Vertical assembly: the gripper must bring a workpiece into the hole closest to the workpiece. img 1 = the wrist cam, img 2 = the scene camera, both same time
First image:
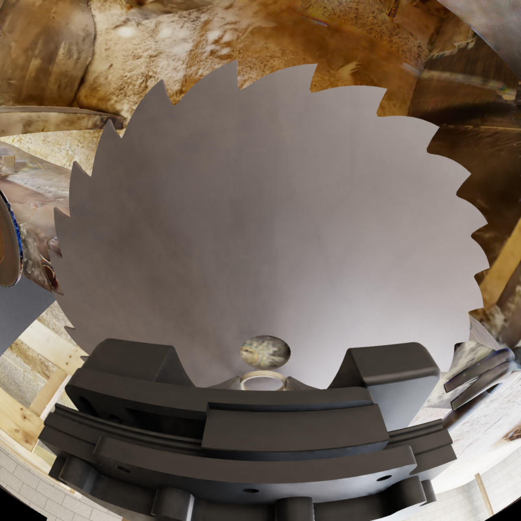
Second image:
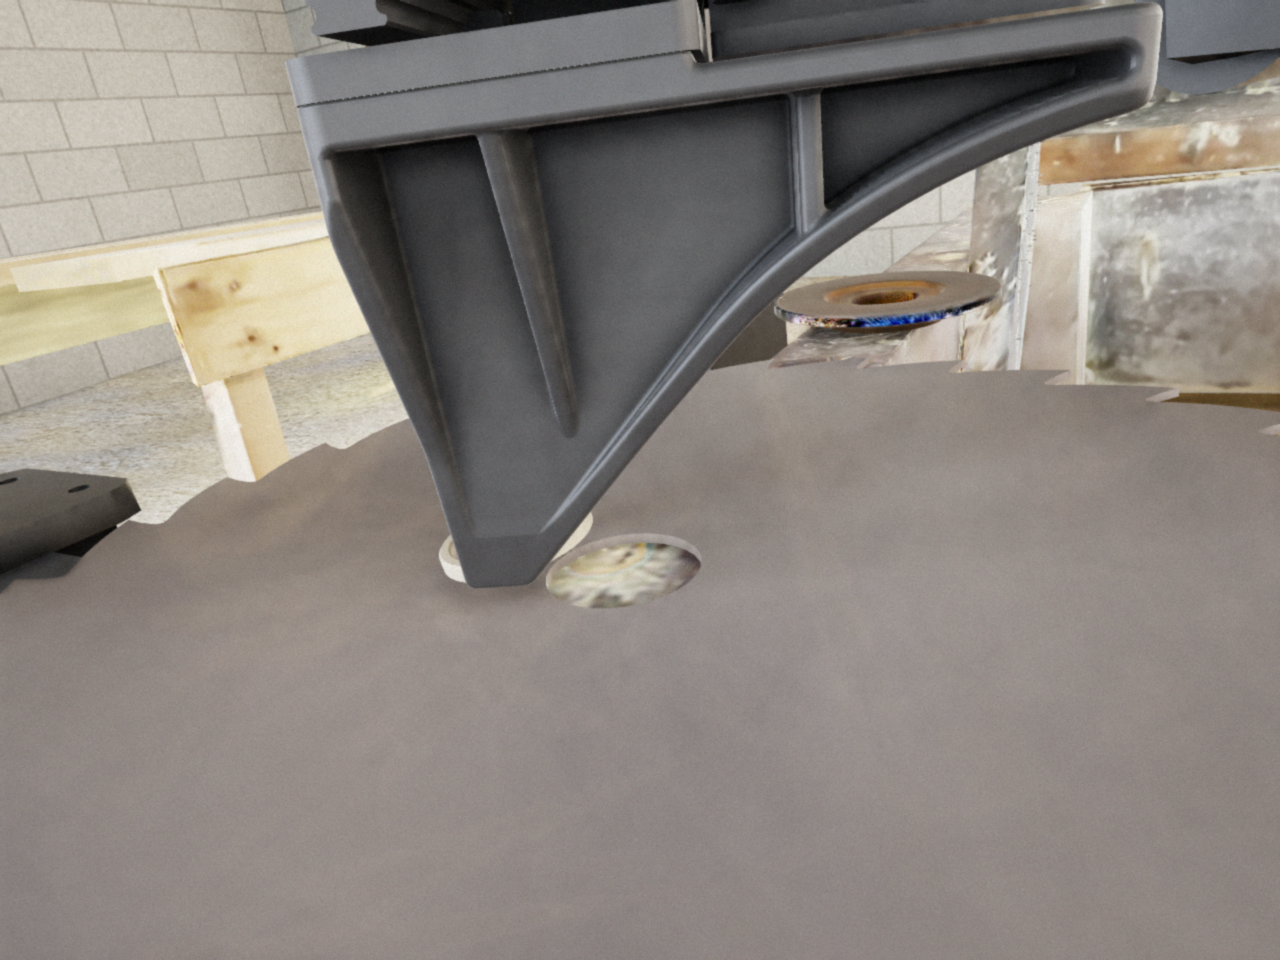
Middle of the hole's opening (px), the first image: (265, 353)
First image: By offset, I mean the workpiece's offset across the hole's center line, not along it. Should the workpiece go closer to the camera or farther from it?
Closer
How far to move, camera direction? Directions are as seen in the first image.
19.8 mm toward the camera.
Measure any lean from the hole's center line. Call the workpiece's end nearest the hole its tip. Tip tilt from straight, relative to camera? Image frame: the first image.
8° toward the camera.
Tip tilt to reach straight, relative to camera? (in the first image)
8° away from the camera.
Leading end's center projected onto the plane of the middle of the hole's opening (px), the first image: (263, 374)
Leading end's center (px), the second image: (519, 541)
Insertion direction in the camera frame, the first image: [0.04, -0.42, 0.91]
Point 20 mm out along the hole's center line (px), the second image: (607, 473)
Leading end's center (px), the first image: (263, 382)
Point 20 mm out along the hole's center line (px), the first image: (264, 379)
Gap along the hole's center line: 7.1 mm
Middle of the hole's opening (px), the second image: (623, 568)
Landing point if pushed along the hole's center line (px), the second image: (525, 573)
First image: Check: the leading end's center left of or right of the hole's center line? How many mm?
0.5 mm left
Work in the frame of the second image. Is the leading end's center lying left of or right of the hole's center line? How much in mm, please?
19.0 mm left
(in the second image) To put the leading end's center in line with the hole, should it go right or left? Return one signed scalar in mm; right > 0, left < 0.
19.0
